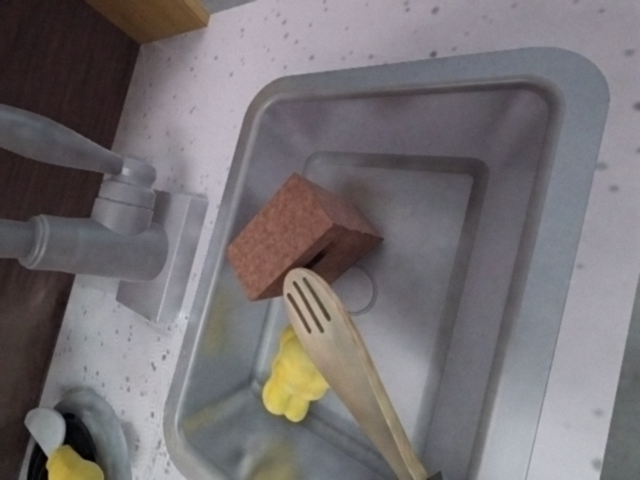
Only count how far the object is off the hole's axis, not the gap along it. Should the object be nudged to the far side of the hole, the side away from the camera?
Yes
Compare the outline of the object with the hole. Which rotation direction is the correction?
Clockwise
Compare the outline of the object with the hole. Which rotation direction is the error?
Counterclockwise
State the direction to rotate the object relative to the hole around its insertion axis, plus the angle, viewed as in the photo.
clockwise, 15°
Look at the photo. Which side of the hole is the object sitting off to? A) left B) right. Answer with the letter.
A
